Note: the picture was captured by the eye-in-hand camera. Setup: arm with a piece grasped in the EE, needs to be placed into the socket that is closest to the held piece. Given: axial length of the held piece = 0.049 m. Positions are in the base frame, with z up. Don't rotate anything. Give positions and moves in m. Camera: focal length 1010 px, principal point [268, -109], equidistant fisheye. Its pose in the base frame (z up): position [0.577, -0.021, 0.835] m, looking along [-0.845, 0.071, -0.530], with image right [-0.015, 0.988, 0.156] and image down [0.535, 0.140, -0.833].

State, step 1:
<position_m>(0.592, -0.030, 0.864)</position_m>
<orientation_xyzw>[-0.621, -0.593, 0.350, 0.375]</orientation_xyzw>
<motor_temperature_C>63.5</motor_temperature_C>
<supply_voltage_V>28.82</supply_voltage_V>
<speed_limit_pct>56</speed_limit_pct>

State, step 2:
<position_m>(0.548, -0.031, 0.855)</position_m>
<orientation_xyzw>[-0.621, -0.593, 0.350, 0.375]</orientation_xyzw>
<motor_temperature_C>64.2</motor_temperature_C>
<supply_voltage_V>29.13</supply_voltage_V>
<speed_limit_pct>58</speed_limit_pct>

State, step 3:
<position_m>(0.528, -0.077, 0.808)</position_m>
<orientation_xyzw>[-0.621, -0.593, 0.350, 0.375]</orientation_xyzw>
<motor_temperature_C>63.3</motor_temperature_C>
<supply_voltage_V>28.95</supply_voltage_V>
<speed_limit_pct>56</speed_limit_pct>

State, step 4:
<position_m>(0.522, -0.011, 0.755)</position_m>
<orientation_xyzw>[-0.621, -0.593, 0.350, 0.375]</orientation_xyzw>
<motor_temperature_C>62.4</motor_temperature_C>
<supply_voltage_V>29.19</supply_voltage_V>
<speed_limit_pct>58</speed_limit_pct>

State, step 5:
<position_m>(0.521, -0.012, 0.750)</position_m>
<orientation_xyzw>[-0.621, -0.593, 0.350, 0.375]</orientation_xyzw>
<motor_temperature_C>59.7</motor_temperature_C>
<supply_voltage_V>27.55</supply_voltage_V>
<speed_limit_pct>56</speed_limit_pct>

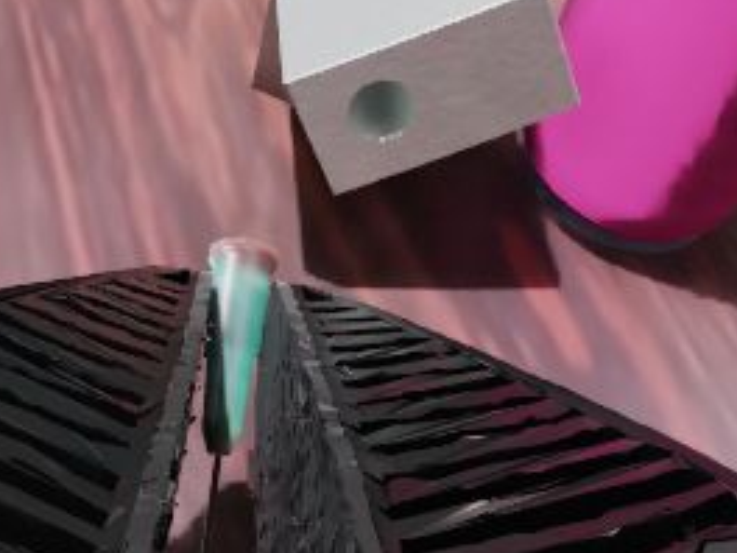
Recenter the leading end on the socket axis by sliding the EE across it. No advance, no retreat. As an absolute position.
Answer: (0.520, 0.005, 0.752)
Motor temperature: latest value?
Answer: 59.7 C
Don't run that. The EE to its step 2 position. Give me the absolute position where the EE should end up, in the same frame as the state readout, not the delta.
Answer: (0.548, -0.031, 0.855)
